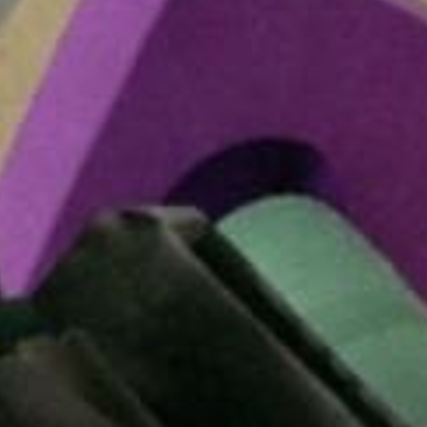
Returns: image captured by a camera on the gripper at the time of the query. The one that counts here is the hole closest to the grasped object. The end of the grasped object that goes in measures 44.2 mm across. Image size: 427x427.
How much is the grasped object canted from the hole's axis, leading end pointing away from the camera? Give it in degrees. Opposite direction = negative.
-8
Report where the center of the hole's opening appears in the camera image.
(250, 231)
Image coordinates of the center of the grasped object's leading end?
(257, 249)
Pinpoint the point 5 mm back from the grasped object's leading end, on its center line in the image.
(266, 266)
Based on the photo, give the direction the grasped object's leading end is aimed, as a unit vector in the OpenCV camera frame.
[-0.49, -0.65, 0.59]
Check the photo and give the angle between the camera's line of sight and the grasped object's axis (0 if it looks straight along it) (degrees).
53 degrees
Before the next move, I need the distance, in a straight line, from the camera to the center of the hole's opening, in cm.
19.5 cm
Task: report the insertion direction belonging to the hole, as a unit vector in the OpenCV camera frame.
[-0.49, -0.53, 0.69]
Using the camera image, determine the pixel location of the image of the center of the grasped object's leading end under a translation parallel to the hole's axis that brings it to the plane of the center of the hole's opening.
(246, 233)
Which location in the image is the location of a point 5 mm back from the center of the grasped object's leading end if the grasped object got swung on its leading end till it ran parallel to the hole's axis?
(266, 263)
